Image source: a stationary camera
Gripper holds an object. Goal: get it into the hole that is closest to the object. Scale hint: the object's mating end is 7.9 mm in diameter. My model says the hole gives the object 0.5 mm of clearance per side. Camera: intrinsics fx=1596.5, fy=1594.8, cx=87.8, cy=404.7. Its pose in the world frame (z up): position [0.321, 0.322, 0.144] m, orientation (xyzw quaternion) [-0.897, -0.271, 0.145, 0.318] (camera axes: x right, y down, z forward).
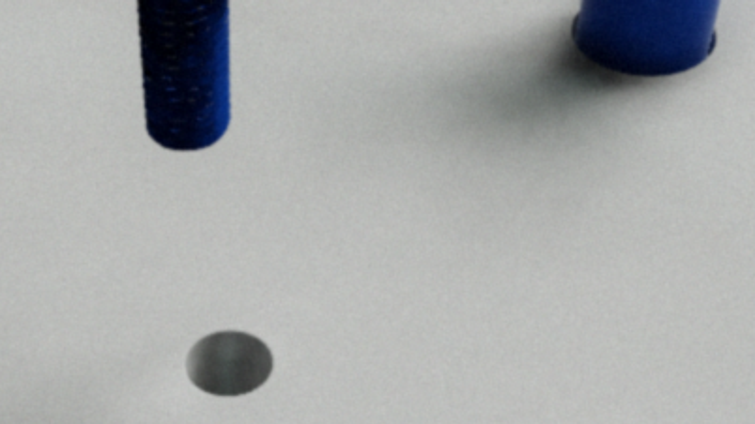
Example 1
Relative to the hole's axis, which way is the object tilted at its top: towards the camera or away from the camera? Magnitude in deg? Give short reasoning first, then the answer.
Leading end at [188, 124]
10 mm back along its center line: [184, 43]
If it were straight, that would be at [183, 37]
The difference has a component of 6.3 px towards the camera
At about 6.84 px/mm, that's 6.3 / 6.84 = 0.9 mm
Its top leans asin(0.9 / 10) = 5° that way, so its leading end points away from the camera
Answer: Towards, 5 degrees

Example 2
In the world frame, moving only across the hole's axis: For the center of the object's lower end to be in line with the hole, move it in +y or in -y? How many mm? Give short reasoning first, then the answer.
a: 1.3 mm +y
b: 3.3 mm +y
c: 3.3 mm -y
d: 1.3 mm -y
Move right ≈ 3.0 mm, along [0.83, 0.56, 0.00]
Move away from the camera ≈ -6.0 mm, along [-0.56, 0.83, 0.00]
y: 3.0 × 0.56 + -6.0 × 0.83 = -3.3 mm
Answer: c

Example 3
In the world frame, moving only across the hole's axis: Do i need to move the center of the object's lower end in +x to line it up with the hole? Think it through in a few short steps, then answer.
Move right ≈ 3.0 mm, along [0.83, 0.56, 0.00]
Move away from the camera ≈ -6.0 mm, along [-0.56, 0.83, 0.00]
x: 3.0 × 0.83 + -6.0 × -0.56 = 5.8 mm
Answer: Yes

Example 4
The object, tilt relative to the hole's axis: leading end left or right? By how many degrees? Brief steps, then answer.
Leading end at [188, 124]
10 mm back along its center line: [184, 43]
If it were straight, that would be at [183, 37]
The difference has a component of 0.8 px right
At about 11.24 px/mm, that's 0.8 / 11.24 = 0.1 mm
Its top leans asin(0.1 / 10) = 1° that way, so its leading end points left
Answer: Left, 1 degree

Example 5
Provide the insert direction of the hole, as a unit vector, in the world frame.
[0.00, 0.00, -1.00]

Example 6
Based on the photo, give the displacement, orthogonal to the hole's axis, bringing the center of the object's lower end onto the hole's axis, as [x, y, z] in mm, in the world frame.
[5.8, -3.2, 0.0]

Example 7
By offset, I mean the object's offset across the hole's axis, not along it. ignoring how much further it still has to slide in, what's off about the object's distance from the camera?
it's too far

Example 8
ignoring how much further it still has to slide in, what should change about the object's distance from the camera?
make it closer

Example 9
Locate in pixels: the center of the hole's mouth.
[228, 362]

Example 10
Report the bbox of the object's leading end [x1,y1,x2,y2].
[146, 95, 230, 155]

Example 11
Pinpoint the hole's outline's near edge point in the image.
[230, 395]

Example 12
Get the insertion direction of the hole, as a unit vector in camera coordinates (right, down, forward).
[0.09, 0.65, 0.76]

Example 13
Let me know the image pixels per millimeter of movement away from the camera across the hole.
7.1

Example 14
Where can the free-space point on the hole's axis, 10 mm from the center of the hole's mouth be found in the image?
[226, 295]

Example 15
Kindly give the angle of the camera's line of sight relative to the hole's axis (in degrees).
42 degrees

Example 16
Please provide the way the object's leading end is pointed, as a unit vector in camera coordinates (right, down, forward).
[0.08, 0.58, 0.81]

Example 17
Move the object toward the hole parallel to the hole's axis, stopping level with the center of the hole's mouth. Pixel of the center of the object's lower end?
[198, 322]

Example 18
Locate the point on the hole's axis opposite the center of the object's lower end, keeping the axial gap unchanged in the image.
[222, 164]
